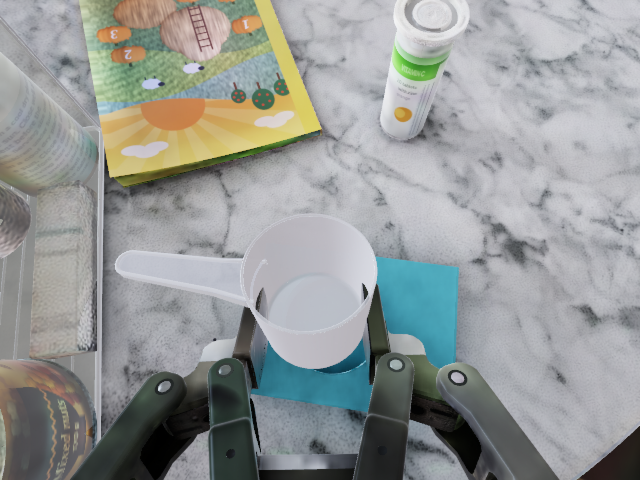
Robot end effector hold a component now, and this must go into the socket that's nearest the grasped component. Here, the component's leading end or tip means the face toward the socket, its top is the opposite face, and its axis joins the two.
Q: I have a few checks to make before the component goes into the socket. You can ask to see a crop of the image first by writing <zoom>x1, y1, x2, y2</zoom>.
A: <zoom>210, 230, 430, 450</zoom>
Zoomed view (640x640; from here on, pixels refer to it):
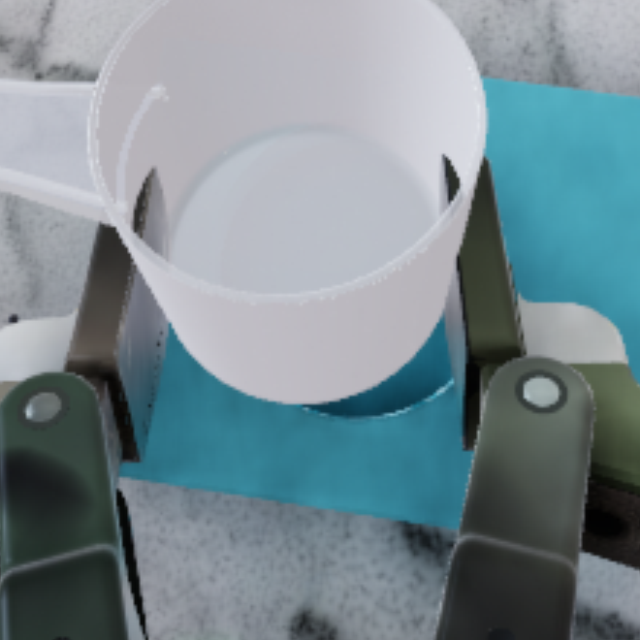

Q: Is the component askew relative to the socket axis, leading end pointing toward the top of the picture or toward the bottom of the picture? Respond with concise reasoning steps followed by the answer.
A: Leading end at (305, 257)
30 mm back along its center line: (294, 174)
If it were straight, that would be at (296, 229)
The difference has a component of 55.9 px toward the top of the picture
At about 7.78 px/mm, that's 55.9 / 7.78 = 7.2 mm
Its top leans asin(7.2 / 30) = 14° that way, so its leading end points toward the bottom of the picture
Final answer: down

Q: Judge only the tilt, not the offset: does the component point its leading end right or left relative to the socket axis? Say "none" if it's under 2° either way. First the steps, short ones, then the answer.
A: Leading end at (305, 257)
30 mm back along its center line: (294, 174)
If it were straight, that would be at (296, 229)
The difference has a component of 3.1 px left
At about 7.79 px/mm, that's 3.1 / 7.79 = 0.4 mm
Its top leans asin(0.4 / 30) = 1° that way, so its leading end points right
Final answer: none

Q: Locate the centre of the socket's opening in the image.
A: (357, 262)

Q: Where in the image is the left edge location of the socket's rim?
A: (208, 263)

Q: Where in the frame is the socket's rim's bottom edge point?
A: (359, 420)

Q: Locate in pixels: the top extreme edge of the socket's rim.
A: (356, 116)

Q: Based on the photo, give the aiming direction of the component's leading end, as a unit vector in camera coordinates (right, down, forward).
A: [0.04, 0.53, 0.85]

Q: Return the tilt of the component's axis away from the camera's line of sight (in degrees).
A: 21

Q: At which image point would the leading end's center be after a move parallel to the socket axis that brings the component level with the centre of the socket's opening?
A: (309, 268)

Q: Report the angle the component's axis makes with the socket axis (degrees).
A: 14
